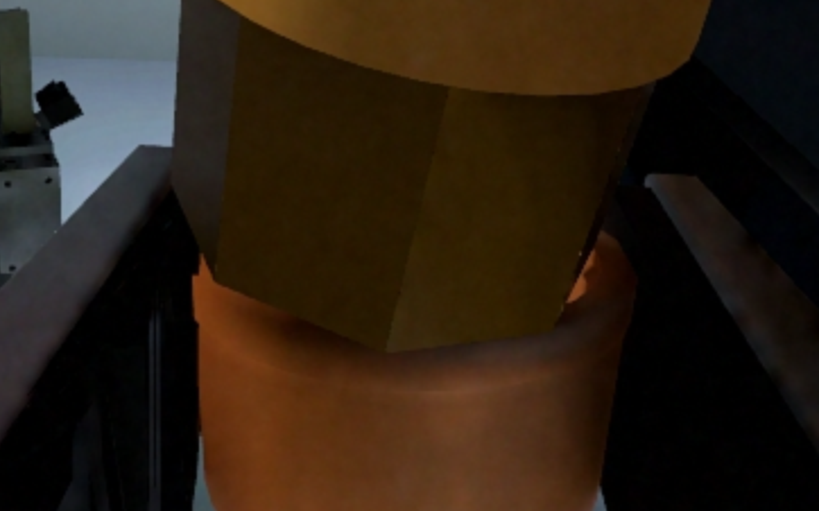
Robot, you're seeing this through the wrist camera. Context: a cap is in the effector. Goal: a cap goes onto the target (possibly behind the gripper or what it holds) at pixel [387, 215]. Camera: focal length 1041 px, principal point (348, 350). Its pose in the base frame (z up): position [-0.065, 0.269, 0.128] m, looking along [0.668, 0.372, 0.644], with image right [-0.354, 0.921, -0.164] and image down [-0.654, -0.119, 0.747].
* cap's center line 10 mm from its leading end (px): (403, 377)
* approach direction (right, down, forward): [0.16, -0.75, -0.64]
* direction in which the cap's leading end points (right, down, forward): [0.02, -0.91, -0.42]
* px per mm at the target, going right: 16.6
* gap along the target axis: 7.0 mm
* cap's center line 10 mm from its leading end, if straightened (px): (383, 356)
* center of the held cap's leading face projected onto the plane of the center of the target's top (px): (431, 163)
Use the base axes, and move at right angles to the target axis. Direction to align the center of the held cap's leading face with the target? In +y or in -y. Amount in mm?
-y, 5.5 mm
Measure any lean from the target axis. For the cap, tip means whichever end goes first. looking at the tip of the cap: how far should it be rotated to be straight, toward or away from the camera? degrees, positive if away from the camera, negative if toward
-14°
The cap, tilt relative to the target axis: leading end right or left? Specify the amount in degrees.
left, 11°
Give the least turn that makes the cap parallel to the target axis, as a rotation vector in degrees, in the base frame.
[2, 18, 0]
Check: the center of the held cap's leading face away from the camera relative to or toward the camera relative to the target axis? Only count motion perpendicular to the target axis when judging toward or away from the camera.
away
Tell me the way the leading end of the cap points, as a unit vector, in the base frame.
[0.30, -0.03, -0.95]
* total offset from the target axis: 7.7 mm
